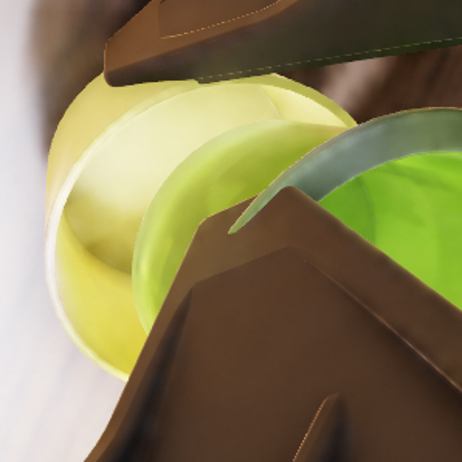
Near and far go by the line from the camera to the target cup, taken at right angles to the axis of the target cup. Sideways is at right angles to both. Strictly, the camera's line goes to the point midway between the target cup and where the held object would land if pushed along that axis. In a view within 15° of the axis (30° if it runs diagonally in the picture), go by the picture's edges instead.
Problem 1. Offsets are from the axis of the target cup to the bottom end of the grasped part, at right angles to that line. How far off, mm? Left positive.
-3.5 mm

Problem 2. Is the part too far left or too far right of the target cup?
right

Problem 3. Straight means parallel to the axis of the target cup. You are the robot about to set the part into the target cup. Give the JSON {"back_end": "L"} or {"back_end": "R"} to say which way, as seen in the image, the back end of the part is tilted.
{"back_end": "R"}

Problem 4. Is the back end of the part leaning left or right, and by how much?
Right, 10°

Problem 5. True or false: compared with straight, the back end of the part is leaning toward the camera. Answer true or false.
true

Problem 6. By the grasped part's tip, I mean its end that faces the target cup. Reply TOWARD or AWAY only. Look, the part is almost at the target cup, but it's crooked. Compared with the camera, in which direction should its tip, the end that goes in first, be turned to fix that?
TOWARD

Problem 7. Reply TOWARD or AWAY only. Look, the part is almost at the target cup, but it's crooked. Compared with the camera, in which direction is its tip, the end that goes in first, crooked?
AWAY
